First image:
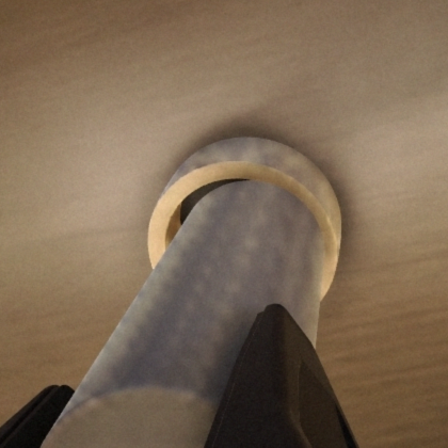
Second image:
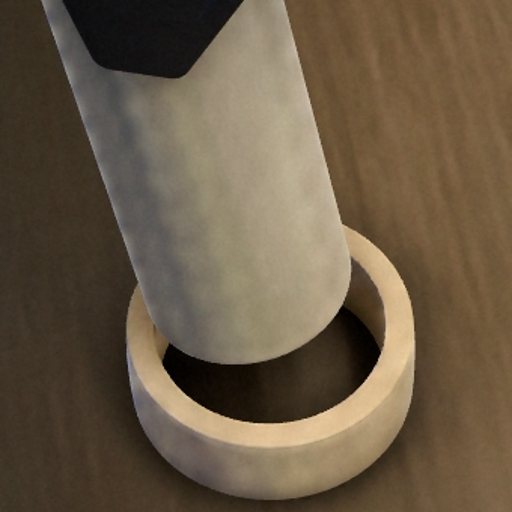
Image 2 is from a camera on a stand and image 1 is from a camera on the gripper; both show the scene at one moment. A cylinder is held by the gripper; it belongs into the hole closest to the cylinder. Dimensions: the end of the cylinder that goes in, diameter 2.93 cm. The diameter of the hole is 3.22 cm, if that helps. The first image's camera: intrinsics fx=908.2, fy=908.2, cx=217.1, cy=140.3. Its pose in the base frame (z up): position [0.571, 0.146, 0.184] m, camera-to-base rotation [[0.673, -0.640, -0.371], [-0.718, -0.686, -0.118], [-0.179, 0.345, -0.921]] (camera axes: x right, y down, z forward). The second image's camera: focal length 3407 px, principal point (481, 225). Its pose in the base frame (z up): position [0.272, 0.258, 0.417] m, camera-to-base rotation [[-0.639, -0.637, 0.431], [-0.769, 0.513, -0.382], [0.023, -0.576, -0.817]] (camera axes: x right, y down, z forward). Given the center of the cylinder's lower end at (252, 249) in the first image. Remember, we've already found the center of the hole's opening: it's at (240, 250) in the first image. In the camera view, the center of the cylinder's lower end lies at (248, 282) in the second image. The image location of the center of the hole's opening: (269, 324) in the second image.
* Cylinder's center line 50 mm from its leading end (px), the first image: (217, 356)
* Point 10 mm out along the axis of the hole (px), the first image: (232, 273)
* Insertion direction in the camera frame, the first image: [0.18, -0.35, 0.92]
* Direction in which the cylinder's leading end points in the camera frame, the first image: [0.14, -0.20, 0.97]
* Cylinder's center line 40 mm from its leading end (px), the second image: (195, 98)
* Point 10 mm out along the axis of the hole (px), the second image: (267, 284)
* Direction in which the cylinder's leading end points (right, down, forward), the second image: [0.12, 0.61, 0.78]
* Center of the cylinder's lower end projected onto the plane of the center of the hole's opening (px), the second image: (250, 302)
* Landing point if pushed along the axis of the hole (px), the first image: (255, 237)
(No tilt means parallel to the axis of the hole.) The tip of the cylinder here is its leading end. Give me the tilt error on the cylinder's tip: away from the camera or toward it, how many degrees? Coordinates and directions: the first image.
Away from the camera, 9°
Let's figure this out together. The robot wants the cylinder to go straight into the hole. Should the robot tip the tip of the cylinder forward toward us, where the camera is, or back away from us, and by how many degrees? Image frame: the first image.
Forward toward us, 9 degrees.
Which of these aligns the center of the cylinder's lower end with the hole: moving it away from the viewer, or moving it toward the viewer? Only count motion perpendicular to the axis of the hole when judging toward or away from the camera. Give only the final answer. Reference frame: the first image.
Away
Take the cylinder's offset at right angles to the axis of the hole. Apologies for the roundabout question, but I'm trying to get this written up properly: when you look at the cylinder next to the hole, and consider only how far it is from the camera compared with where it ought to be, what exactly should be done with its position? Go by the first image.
Move it farther from the camera
